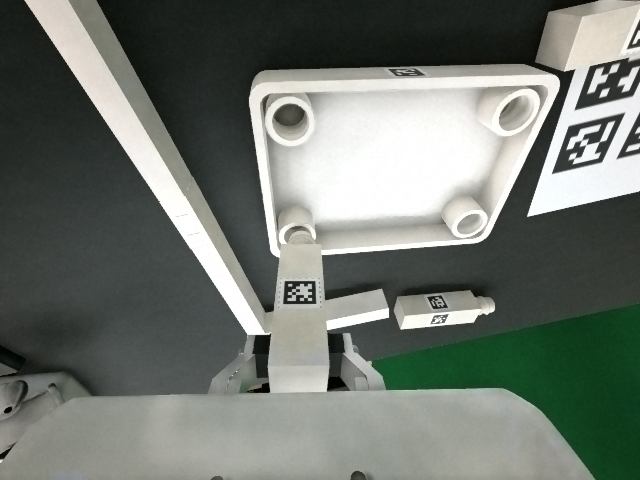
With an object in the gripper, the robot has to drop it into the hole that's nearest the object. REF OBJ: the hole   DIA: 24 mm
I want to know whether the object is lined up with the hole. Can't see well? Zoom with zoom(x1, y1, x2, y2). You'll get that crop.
zoom(230, 200, 370, 340)
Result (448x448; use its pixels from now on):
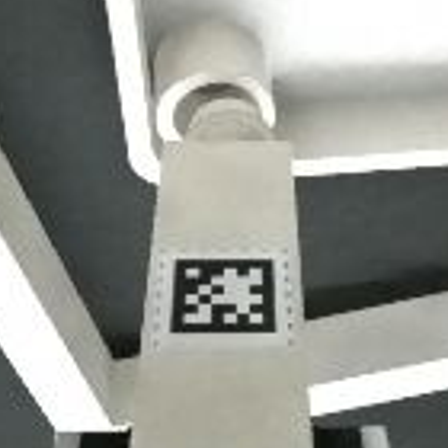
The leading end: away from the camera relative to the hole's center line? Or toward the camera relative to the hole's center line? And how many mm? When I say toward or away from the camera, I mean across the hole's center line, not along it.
3.7 mm toward
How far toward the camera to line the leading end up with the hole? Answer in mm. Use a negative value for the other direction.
-3.7
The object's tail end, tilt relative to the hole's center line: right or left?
Left
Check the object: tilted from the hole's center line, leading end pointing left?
No
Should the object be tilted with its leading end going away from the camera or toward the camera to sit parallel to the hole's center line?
Toward
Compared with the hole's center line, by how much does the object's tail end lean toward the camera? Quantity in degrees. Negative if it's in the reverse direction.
5
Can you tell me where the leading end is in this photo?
[228, 127]
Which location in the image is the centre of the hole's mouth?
[217, 118]
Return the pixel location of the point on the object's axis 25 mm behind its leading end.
[227, 187]
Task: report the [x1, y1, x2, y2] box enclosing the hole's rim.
[172, 83, 261, 150]
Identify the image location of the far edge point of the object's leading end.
[230, 157]
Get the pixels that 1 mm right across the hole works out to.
3.6
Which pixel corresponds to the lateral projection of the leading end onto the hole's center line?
[219, 139]
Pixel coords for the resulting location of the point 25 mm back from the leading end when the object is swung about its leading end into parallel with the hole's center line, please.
[235, 194]
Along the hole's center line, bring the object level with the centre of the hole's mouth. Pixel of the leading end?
[226, 106]
